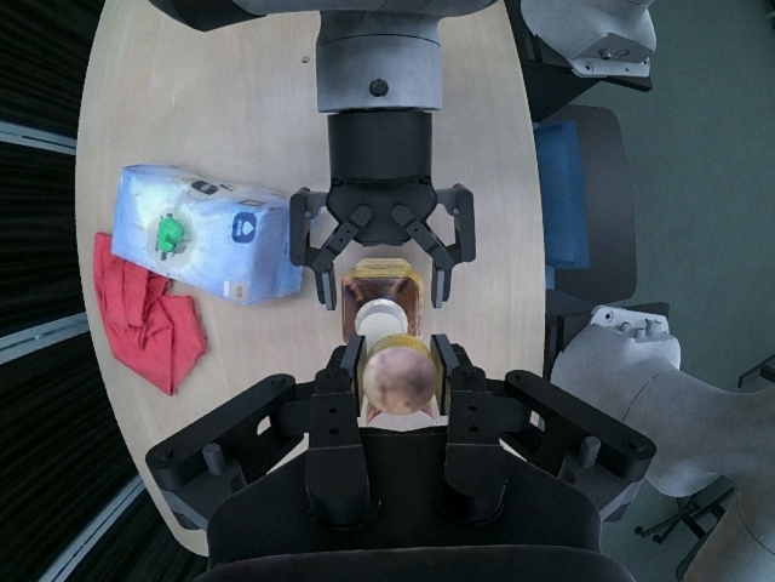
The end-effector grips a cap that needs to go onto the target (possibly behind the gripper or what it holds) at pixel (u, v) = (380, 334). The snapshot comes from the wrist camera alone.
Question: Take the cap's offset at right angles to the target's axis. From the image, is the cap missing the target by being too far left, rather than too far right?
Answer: No
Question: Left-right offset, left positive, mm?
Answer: -8.6 mm
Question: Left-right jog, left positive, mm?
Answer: 8.6 mm
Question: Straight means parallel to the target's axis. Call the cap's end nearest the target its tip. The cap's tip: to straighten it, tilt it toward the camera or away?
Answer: Toward, by 6°.
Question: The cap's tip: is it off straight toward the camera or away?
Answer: Away, by 6°.
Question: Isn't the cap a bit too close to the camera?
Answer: No
